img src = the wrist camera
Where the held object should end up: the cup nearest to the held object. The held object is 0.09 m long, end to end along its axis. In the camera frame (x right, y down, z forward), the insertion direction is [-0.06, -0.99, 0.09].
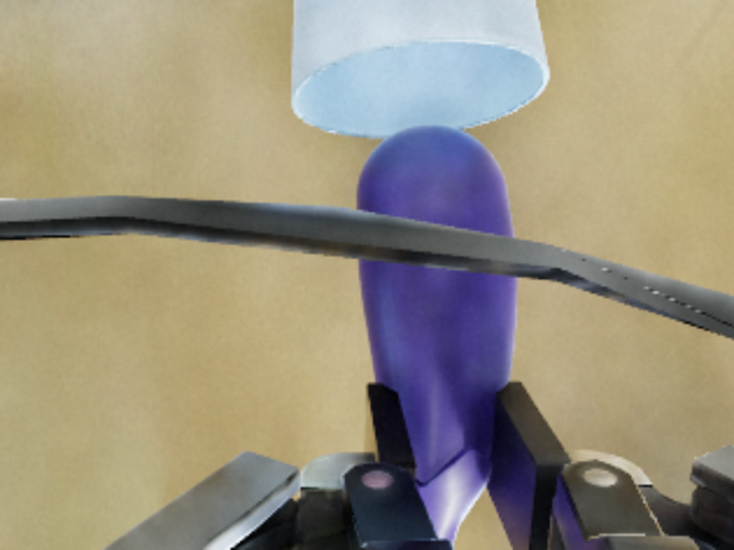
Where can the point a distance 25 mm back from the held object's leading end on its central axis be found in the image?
(432, 249)

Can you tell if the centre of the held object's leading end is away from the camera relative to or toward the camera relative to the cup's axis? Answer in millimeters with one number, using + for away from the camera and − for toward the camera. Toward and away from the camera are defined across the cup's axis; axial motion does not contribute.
10

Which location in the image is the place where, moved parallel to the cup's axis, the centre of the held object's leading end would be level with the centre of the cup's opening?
(423, 113)

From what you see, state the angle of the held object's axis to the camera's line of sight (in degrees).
75°

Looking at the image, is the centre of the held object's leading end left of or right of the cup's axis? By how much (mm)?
Right, 1 mm

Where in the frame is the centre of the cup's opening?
(418, 96)

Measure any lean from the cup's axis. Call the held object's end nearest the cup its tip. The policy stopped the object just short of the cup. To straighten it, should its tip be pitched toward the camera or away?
Its tip should be pitched away from the camera.

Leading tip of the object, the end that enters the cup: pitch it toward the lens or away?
Away

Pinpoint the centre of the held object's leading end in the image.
(424, 126)

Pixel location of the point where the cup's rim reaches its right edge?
(543, 81)
